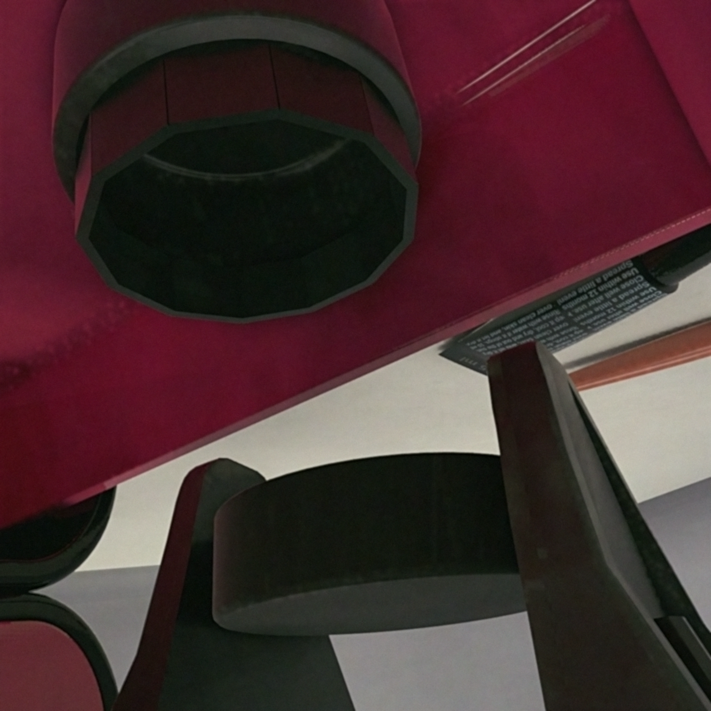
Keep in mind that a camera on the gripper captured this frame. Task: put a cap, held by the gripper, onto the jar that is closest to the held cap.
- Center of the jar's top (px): [256, 238]
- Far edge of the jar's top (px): [278, 319]
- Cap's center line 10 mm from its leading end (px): [398, 586]
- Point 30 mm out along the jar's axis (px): [287, 471]
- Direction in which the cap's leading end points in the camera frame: [-0.08, -0.87, 0.48]
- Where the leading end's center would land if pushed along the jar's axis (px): [352, 318]
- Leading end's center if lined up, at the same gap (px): [288, 478]
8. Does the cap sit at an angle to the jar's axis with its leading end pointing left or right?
Right
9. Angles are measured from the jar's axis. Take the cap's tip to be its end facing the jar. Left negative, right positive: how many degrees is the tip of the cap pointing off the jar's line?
5°
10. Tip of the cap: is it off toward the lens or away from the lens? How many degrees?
Away from the lens, 3°
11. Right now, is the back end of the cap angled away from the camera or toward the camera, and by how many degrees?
Toward the camera, 3 degrees
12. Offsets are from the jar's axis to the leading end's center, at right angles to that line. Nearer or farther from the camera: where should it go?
nearer
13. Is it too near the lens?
No
